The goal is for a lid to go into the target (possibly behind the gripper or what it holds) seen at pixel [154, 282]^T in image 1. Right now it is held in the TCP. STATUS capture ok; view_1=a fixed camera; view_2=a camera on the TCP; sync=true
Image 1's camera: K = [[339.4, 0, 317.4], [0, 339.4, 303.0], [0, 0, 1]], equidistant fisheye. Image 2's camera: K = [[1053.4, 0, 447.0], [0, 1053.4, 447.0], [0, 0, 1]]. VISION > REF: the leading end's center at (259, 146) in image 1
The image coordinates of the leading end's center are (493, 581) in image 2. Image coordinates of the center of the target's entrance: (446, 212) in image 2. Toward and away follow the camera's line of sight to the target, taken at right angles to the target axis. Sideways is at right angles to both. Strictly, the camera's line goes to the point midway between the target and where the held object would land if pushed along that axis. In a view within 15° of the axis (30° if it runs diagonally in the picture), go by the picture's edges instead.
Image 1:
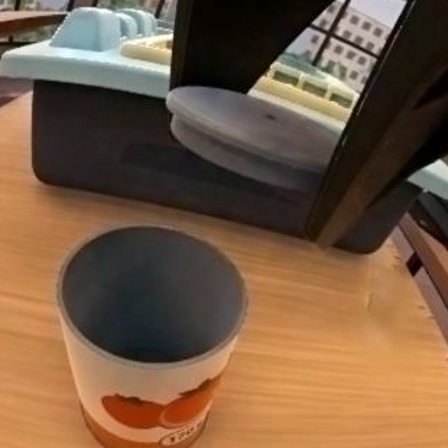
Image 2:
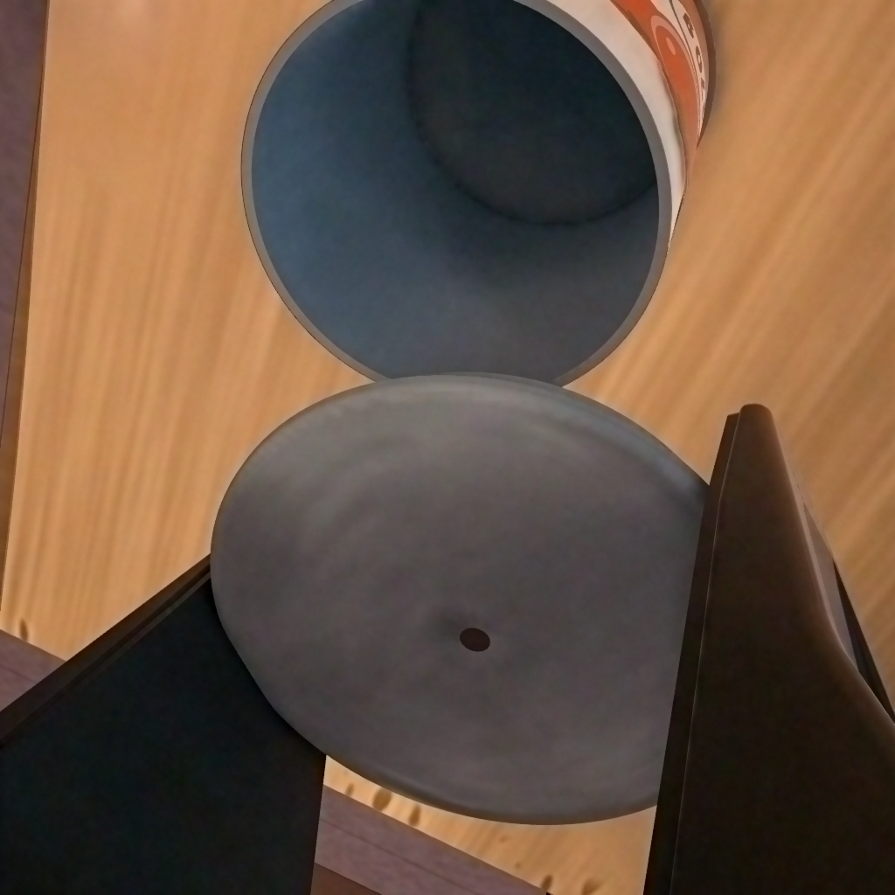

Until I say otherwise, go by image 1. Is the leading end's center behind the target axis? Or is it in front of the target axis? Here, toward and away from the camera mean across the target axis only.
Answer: Behind
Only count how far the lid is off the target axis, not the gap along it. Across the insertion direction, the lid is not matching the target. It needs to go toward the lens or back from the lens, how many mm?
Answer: Toward the lens, 19.9 mm.
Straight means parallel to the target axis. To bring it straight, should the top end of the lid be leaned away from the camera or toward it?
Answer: Lean it 2 degrees toward the camera.
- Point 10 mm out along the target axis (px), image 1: (159, 247)
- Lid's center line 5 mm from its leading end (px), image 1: (267, 127)
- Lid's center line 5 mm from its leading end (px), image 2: (481, 620)
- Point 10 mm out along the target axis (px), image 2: (417, 248)
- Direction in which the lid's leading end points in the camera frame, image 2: [0.24, -0.54, 0.81]
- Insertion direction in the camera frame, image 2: [0.27, -0.52, 0.81]
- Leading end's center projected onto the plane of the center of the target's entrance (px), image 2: (555, 413)
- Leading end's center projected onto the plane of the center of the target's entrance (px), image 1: (223, 245)
